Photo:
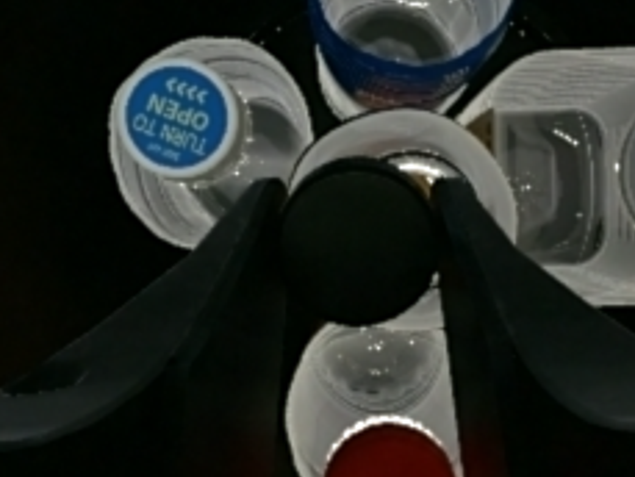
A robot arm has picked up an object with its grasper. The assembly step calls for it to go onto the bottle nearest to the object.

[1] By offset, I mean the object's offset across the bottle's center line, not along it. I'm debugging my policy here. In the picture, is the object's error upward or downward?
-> Downward
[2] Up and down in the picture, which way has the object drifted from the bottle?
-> Down
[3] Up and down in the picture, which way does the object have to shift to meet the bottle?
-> Up
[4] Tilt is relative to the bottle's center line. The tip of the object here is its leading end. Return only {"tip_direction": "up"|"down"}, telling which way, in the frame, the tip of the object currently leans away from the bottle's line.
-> {"tip_direction": "up"}
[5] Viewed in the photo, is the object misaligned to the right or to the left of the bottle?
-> Left
